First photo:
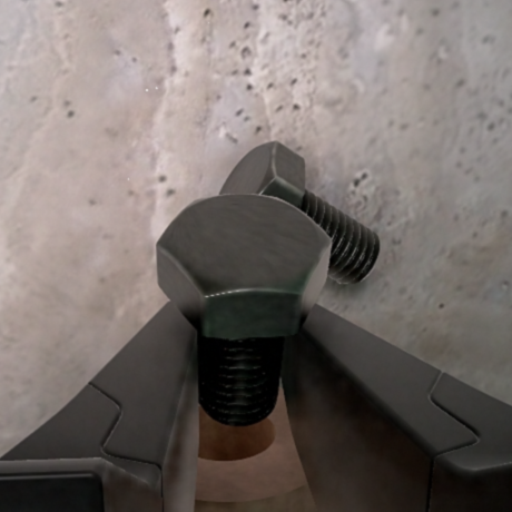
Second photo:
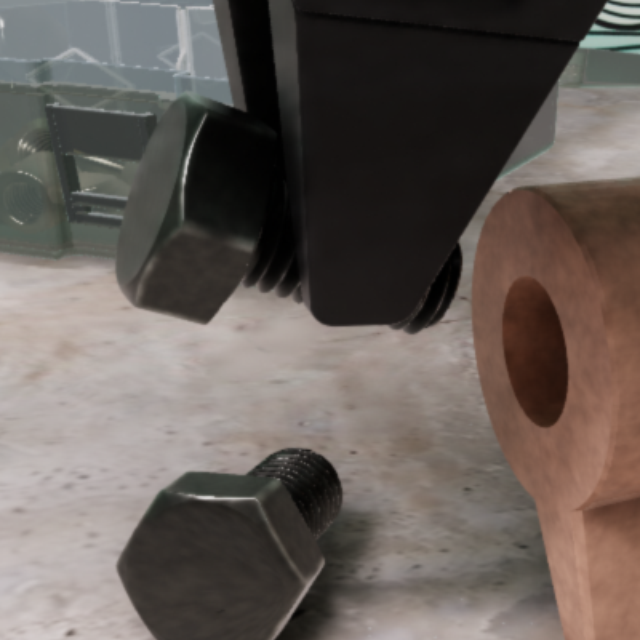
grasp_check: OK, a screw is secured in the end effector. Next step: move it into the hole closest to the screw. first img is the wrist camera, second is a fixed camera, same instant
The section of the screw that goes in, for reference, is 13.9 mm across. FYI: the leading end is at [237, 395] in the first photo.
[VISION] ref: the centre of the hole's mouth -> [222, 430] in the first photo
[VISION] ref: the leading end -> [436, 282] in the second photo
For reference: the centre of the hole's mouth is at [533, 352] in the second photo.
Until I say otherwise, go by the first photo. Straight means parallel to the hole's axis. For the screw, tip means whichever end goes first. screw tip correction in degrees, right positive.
2
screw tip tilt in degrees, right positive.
-2
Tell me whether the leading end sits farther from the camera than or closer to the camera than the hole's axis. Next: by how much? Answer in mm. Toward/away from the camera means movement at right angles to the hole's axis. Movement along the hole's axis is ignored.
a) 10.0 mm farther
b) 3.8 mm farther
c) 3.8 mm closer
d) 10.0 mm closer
d
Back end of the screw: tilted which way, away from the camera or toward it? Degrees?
Toward the camera, 23°
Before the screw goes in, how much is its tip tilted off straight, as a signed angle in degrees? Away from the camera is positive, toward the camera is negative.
+23°
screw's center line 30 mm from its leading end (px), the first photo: [245, 256]
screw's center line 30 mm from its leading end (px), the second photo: [186, 204]
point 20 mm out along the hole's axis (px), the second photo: [380, 376]
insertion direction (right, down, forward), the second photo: [0.87, -0.13, 0.47]
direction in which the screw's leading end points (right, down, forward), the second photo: [0.79, 0.25, 0.56]
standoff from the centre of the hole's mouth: 12.2 mm
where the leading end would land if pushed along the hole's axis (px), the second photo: [529, 271]
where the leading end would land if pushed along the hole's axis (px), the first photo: [237, 462]
